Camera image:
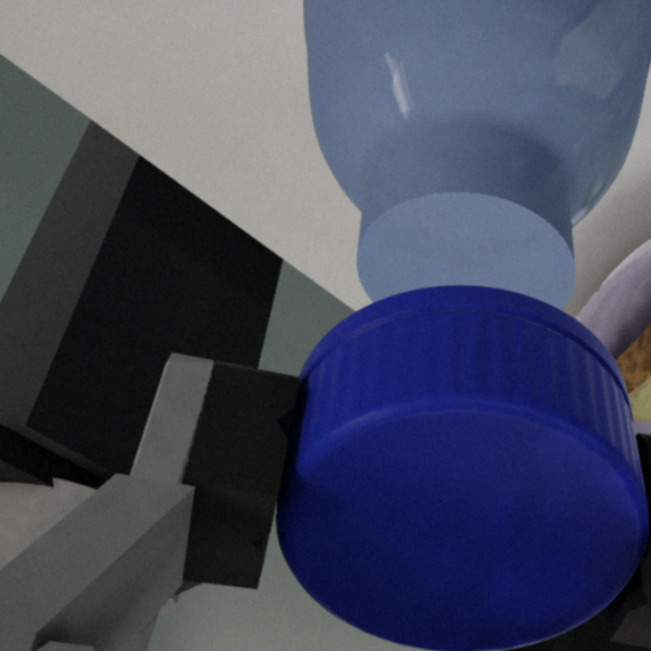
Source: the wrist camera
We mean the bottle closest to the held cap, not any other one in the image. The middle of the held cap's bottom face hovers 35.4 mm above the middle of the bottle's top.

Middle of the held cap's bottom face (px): x=460, y=417
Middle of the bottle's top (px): x=465, y=273
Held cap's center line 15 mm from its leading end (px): x=460, y=518
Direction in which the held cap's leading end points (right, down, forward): [0.01, -0.47, 0.88]
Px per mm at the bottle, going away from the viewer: 4.3
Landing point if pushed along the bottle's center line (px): x=469, y=211
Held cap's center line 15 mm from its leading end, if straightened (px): x=454, y=535

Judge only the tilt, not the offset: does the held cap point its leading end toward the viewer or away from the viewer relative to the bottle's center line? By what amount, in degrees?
Away, 12°

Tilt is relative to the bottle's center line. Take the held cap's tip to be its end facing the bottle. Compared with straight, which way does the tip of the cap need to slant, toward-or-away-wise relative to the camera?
Toward the camera

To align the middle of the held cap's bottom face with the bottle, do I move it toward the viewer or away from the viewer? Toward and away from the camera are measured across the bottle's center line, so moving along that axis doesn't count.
Away

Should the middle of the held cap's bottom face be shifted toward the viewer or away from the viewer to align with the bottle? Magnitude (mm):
Away, 13.6 mm

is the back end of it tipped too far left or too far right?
right

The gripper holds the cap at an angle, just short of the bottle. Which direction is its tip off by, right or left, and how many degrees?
Left, 2 degrees
